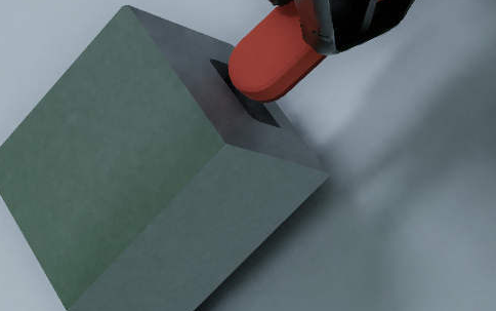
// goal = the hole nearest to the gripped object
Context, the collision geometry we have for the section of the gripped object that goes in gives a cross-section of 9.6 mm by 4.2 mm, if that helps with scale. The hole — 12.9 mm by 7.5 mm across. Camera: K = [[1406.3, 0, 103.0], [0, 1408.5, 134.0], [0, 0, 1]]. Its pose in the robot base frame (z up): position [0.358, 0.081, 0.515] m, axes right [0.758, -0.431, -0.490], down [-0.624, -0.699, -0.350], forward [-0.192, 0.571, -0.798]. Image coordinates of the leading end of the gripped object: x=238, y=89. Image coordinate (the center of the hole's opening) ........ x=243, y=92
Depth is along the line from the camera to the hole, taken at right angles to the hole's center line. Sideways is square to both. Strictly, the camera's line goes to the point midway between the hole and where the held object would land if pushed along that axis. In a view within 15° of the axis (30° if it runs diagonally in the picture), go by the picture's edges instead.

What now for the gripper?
Tilt the gripped object's back end 3 degrees left and 10 degrees towards the camera, pivoting on its leading end. Move the gripped object 3 mm away from the camera. Then slide it straight in.
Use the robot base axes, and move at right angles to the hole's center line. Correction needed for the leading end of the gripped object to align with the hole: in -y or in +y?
+y
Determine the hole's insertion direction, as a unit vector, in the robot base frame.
[-0.97, 0.00, -0.23]
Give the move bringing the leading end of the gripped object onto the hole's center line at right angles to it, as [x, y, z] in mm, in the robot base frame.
[0.7, 1.1, -3.1]
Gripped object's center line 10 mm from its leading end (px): x=290, y=40
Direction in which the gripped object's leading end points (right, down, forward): [-0.71, 0.68, 0.20]
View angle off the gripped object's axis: 84 degrees
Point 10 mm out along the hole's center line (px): x=290, y=42
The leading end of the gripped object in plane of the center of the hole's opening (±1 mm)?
Yes
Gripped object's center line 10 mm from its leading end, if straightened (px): x=285, y=38
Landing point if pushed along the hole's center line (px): x=234, y=92
